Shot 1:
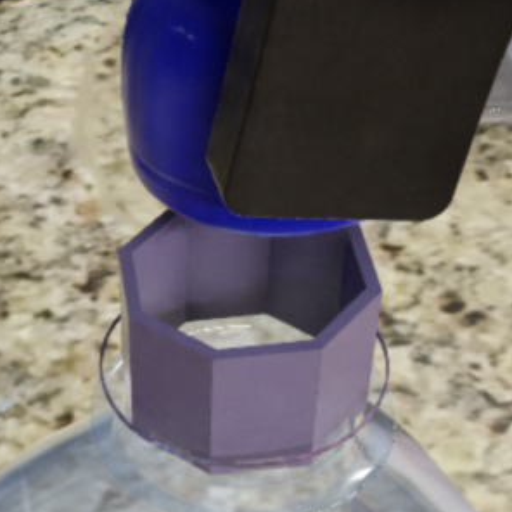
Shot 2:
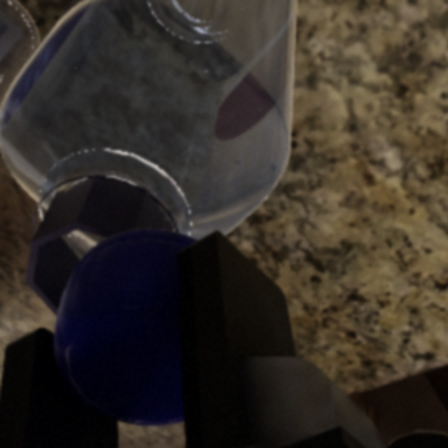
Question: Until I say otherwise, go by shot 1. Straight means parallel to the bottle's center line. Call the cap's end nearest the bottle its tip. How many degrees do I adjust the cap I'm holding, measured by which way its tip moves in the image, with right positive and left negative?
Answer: -1.8°
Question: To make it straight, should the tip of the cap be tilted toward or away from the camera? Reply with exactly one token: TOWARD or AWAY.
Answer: AWAY
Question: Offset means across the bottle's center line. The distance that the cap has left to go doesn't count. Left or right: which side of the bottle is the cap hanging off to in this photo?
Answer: right
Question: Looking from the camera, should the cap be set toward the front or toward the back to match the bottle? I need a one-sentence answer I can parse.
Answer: It should be set toward the front.
